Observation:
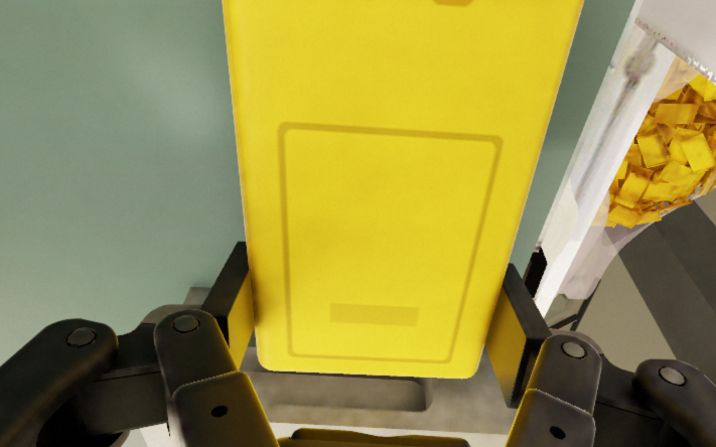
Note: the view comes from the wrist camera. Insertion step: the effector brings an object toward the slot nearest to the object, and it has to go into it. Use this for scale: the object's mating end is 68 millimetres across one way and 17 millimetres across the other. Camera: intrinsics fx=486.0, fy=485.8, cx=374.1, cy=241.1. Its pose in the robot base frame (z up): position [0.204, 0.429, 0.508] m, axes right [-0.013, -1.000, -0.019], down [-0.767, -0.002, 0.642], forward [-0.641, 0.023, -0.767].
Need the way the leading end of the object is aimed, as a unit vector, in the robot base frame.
[-0.99, 0.08, 0.08]

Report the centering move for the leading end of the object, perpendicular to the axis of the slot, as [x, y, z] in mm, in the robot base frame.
[1.2, 13.7, -2.0]

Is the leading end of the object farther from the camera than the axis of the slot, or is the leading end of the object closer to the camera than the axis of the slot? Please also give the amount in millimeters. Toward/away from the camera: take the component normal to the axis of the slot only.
closer, 2.2 mm

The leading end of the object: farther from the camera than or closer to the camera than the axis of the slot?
closer

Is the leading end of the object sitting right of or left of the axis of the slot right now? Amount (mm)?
right, 13.7 mm

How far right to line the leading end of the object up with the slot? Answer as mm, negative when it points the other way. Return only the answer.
-13.7

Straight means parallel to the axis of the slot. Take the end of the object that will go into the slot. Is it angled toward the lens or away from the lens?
Toward the lens

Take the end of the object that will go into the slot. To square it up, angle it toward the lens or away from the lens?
Away from the lens

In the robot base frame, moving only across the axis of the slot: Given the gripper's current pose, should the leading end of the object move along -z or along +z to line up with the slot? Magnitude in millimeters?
-z, 2.0 mm

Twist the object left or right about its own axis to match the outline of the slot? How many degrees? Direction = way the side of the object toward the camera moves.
left, 1°

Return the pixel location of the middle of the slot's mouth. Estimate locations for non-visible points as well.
[325, 377]

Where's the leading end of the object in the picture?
[368, 360]

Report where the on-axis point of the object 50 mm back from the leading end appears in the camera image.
[380, 230]

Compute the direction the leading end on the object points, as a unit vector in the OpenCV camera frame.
[-0.07, 0.81, 0.58]

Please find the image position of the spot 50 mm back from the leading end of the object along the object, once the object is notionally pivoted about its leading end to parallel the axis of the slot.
[380, 240]

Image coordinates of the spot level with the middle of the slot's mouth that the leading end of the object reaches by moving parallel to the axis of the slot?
[365, 385]
